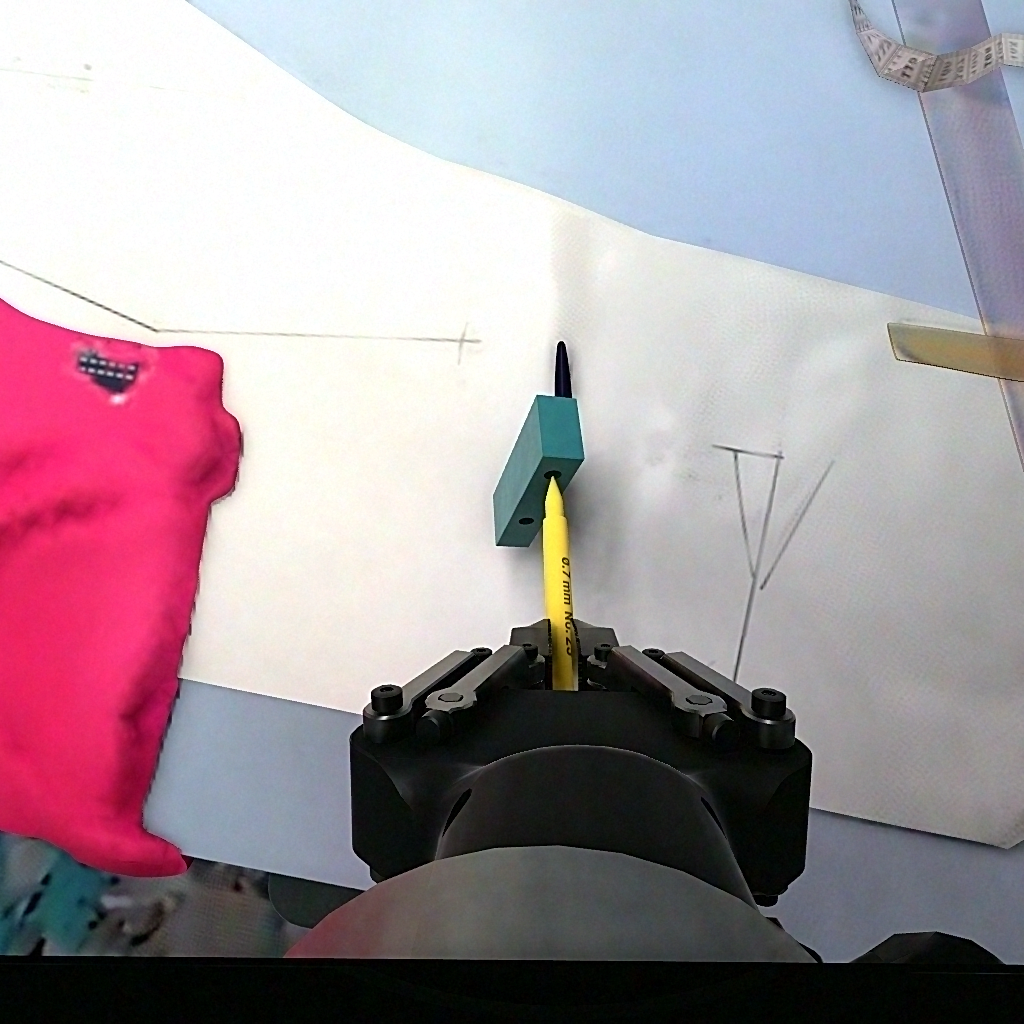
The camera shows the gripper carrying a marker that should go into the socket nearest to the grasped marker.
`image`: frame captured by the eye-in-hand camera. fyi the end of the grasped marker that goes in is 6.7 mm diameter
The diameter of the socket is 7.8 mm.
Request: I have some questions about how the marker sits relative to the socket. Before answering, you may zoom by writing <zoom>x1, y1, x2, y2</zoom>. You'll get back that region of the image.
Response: <zoom>490, 440, 590, 540</zoom>
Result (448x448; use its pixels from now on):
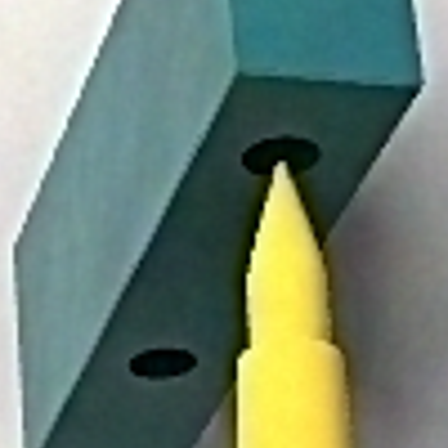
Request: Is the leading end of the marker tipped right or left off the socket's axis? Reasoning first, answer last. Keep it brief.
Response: Leading end at (281, 161)
20 mm back along its center line: (290, 342)
If it were straight, that would be at (301, 343)
The difference has a component of 10.8 px left
At about 10.61 px/mm, that's 10.8 / 10.61 = 1.0 mm
Its back end leans asin(1.0 / 20) = 3° that way, so its leading end points right
=> Right
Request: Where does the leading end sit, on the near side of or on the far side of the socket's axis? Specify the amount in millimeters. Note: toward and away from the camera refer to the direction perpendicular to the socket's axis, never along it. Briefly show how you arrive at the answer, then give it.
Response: Leading end at (281, 161), socket at (281, 157)
Gap along the axis ≈ 1.5 mm
Pushed straight in, it lands at (280, 148)
Its miss has a component of 8.4 px to the near side
Scale that way ≈ 5.15 px/mm
Offset = 8.4 / 5.15 = 1.6 mm
=> 1.6 mm to the near side
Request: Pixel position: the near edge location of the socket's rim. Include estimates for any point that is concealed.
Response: (278, 136)
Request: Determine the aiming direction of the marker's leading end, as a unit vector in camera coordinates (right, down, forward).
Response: [-0.01, -0.88, 0.47]
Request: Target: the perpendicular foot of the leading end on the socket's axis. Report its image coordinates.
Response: (282, 170)
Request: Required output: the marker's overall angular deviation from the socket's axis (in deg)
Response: 3
